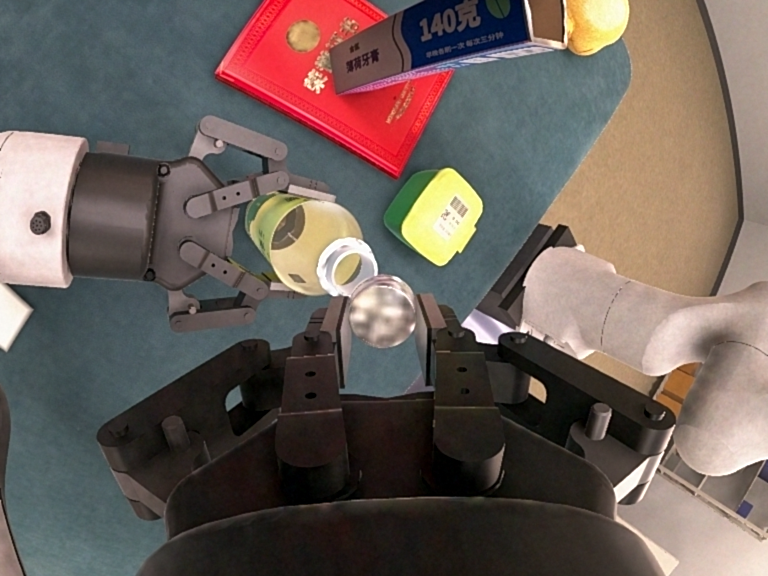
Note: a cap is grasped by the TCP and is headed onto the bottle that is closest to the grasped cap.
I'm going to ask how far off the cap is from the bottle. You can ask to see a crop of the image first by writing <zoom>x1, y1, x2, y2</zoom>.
<zoom>300, 220, 460, 380</zoom>
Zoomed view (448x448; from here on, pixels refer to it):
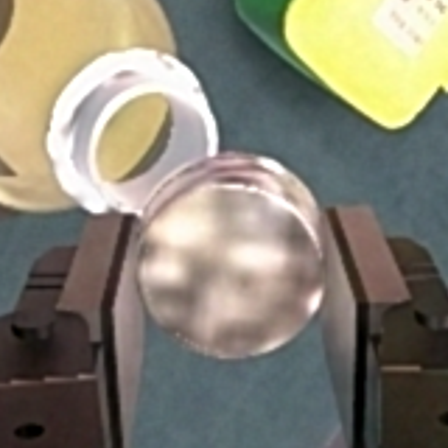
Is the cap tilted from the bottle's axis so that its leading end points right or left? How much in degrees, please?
Right, 26°
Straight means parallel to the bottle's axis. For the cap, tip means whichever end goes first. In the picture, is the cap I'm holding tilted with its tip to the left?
No
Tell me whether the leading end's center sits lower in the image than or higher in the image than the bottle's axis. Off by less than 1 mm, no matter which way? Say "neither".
Lower
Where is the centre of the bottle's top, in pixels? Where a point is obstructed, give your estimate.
(154, 151)
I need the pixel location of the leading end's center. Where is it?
(230, 242)
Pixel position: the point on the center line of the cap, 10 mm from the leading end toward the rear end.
(231, 267)
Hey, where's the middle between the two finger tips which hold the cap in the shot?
(231, 289)
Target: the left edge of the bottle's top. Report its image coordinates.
(87, 161)
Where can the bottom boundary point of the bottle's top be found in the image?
(156, 217)
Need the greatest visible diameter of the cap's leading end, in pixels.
187 px
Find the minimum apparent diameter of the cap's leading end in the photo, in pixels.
175 px
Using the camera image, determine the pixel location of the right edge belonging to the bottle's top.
(218, 141)
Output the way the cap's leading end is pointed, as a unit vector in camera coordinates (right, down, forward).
[-0.01, -0.30, 0.96]
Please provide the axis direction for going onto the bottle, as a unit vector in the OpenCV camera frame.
[-0.46, -0.30, 0.84]
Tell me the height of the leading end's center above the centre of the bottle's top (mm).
35 mm
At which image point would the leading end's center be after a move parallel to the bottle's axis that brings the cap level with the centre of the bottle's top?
(140, 175)
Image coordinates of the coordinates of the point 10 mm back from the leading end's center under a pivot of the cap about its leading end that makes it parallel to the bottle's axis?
(262, 266)
